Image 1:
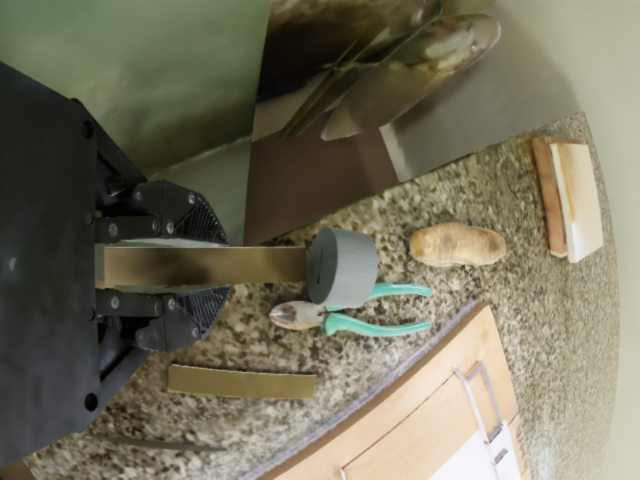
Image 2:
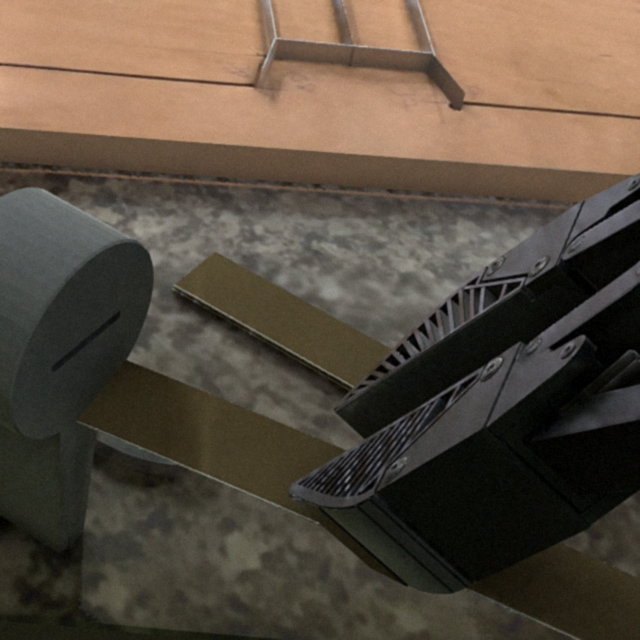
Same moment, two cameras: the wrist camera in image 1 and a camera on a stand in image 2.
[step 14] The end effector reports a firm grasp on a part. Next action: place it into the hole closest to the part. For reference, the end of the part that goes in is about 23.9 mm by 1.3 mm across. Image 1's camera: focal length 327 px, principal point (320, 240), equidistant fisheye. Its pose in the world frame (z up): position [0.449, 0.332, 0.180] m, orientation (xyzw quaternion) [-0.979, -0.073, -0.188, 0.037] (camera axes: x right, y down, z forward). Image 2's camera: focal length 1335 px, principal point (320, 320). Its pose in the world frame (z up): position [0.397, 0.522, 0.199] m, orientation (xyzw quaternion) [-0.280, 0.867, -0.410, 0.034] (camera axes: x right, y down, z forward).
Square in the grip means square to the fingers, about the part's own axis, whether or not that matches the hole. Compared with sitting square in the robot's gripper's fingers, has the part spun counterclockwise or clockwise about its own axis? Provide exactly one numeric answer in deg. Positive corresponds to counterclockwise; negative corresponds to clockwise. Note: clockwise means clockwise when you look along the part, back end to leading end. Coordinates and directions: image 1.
-1
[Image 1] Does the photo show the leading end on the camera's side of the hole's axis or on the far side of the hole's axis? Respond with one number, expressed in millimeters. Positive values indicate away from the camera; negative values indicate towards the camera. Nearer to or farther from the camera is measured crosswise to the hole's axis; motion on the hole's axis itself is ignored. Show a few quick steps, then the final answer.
Image 1: leading end at (306, 263), hole at (320, 265)
Image 2: leading end at (102, 390), hole at (86, 341)
Let g be the gap along the axis, d the offset away from image 1's camera, and s the offset downward in image 1
s ≈ 0.3 mm
In image 1 it looks 9.8 mm out along the axis: 0.93 g + 0.38 d = 9.8
In image 2 it looks 8.2 mm across the axis (down is positive): 0.66 d - 0.75 s = 8.2
Solving: g = 5.3 mm, d = 12.8 mm
Answer: +12.8
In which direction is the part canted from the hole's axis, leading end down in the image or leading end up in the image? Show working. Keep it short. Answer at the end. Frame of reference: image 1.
Leading end at (306, 263)
50 mm back along its center line: (233, 265)
If it were straight, that would be at (234, 253)
The difference has a component of 12.2 px down in the image
At about 1.55 px/mm, that's 12.2 / 1.55 = 7.9 mm
Its back end leans asin(7.9 / 50) = 9° that way, so its leading end points up in the image
Answer: Up
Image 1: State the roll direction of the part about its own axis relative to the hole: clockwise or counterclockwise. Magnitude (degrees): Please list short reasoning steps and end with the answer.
Across its leading end, its midline runs from (305, 247) to (306, 280)
Matched to the hole, that would run from (305, 247) to (306, 280)
So it's rolled about 0°
Answer: 0 degrees
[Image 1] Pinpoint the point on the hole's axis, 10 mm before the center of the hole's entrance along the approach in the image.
(306, 263)
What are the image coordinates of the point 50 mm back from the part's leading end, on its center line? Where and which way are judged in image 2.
(293, 473)
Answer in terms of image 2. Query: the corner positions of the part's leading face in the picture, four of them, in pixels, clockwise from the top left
(125, 359), (125, 361), (77, 422), (77, 420)
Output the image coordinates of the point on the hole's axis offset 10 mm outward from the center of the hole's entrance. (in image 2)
(121, 361)
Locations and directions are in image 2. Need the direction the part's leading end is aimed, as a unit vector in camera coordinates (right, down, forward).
[-0.91, -0.37, 0.18]
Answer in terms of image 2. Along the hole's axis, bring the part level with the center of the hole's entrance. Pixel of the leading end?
(83, 379)
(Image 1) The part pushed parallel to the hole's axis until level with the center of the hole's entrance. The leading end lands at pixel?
(313, 264)
